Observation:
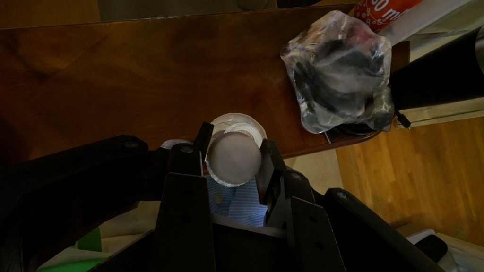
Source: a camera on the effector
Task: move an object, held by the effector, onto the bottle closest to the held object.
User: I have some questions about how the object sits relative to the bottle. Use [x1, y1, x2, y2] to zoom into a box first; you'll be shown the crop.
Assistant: [160, 120, 280, 240]
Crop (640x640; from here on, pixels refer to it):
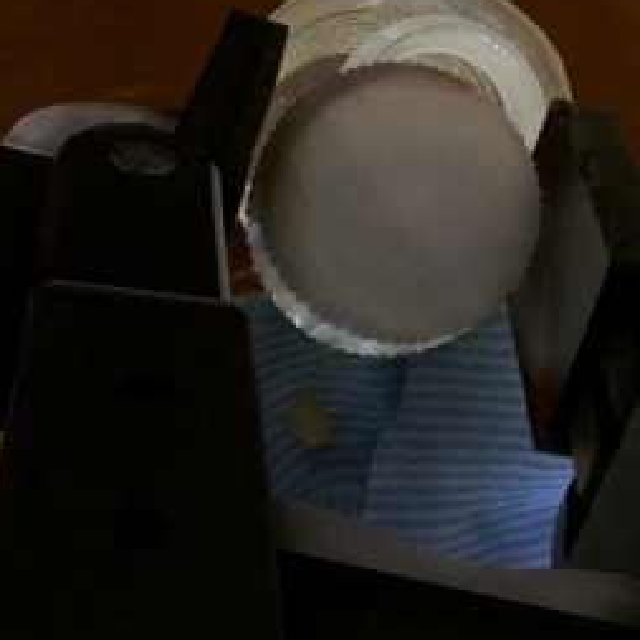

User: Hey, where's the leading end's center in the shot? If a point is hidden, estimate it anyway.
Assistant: [381, 221]

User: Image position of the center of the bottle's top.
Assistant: [455, 117]

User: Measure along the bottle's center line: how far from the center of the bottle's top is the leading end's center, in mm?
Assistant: Hard to tell from nearly end-on: roughly 11 to 27 mm. A look from the side would help.

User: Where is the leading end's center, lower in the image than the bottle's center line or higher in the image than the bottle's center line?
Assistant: lower

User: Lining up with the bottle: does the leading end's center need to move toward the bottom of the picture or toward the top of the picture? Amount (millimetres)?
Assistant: up, 13.1 mm

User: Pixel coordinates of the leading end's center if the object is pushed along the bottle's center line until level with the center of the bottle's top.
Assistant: [365, 217]

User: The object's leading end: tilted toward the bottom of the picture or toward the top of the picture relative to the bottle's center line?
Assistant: down

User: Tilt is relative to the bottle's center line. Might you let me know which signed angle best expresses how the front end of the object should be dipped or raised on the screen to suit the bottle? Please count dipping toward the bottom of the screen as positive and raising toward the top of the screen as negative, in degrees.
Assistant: -11°

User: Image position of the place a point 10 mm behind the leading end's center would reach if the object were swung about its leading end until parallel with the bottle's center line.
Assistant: [392, 223]

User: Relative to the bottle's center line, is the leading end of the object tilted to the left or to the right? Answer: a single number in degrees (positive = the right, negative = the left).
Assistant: -2

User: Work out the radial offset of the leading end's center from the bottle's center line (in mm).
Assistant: 17.6 mm
